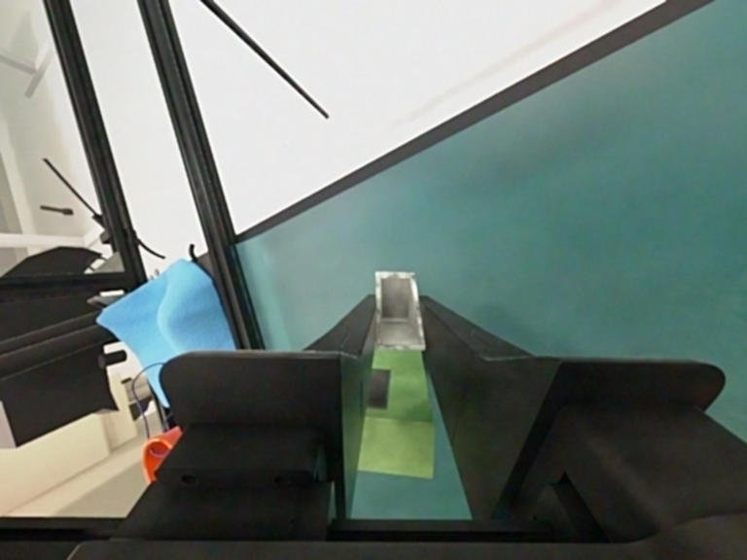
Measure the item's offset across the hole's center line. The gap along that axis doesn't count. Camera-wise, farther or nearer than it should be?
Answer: Nearer
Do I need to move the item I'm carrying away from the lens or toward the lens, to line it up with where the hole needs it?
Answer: I need to move it away from the lens.
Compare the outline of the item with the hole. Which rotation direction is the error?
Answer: Counterclockwise
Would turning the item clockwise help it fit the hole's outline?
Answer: Yes.
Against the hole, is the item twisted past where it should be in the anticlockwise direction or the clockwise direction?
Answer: anticlockwise
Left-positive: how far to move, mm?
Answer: 13 mm
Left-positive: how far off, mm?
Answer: -13 mm
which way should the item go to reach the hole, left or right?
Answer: left
